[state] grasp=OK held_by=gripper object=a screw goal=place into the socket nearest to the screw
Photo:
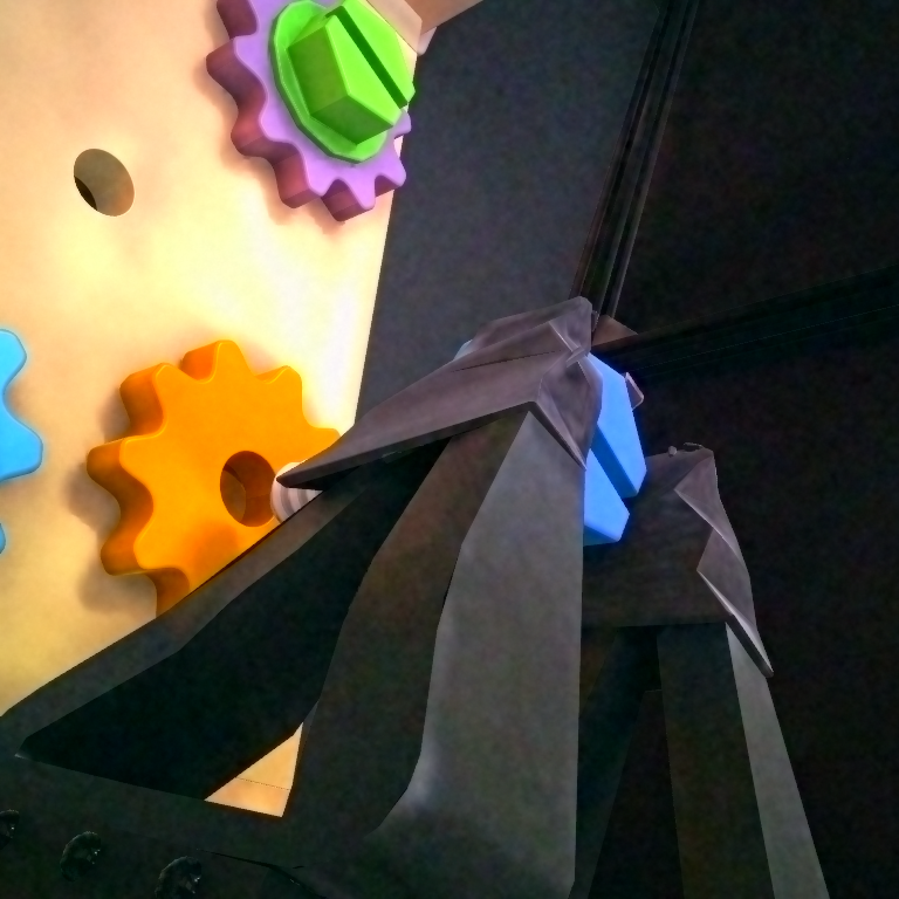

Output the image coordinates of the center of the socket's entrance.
(250, 488)

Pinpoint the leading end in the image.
(291, 495)

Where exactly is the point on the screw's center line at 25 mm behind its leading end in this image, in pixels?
(402, 473)

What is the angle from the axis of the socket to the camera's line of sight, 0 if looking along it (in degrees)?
42

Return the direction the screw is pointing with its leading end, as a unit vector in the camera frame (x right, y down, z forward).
[-0.77, 0.16, 0.62]

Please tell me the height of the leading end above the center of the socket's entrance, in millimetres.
12

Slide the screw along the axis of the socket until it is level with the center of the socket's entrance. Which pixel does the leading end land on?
(242, 505)

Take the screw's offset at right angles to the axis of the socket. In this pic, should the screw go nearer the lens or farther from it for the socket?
Farther

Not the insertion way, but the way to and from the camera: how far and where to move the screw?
3 mm farther from the camera

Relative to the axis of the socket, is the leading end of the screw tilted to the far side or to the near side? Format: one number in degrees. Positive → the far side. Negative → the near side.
2

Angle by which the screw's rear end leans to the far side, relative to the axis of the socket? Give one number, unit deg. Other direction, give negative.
-2

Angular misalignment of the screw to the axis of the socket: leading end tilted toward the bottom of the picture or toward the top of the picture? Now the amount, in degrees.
1° up
